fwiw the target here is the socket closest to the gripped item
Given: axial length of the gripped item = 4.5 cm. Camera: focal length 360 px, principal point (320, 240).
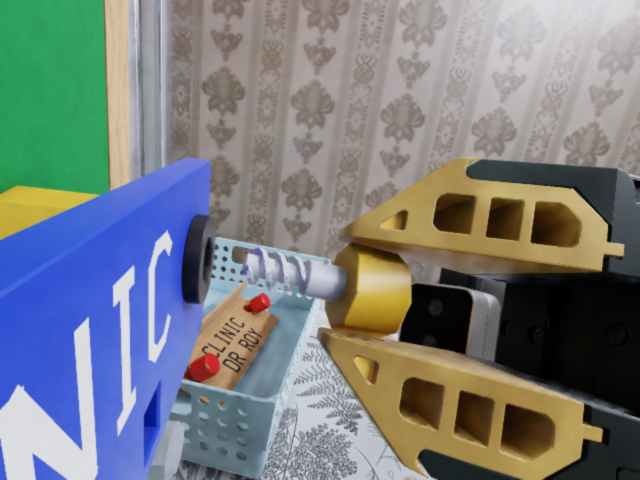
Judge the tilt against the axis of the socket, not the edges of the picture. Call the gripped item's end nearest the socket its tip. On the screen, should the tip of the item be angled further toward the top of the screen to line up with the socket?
No

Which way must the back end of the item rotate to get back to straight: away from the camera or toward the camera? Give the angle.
Toward the camera, 8°

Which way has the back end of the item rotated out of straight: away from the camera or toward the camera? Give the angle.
Away from the camera, 8°

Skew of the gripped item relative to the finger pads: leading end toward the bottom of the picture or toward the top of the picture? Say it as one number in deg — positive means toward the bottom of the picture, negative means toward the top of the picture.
0

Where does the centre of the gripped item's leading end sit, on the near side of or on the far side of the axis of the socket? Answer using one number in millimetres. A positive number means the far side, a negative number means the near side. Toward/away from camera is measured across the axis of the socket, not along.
-0.9
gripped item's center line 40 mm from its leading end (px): (376, 292)
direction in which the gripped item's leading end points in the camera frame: [-0.94, -0.24, -0.26]
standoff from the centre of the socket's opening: 9.7 mm
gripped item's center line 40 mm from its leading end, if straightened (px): (385, 277)
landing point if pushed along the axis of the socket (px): (207, 260)
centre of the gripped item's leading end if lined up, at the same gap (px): (244, 262)
